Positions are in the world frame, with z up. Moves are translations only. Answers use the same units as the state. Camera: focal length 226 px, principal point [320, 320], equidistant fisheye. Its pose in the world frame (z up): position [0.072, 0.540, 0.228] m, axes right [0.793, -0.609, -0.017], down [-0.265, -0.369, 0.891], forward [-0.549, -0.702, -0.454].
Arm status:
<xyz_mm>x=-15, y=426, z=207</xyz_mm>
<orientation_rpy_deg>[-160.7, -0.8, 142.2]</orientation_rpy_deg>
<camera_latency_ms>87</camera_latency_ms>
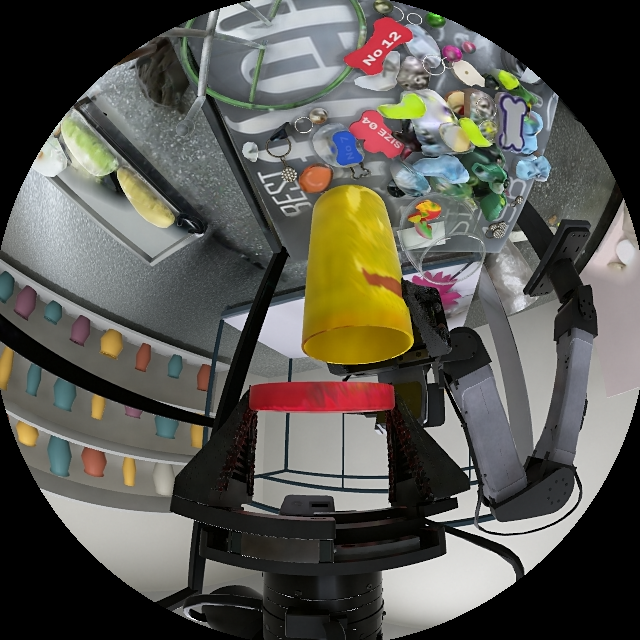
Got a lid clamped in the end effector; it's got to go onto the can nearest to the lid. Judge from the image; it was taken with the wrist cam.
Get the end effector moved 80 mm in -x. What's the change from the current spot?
x=-80, y=0, z=0
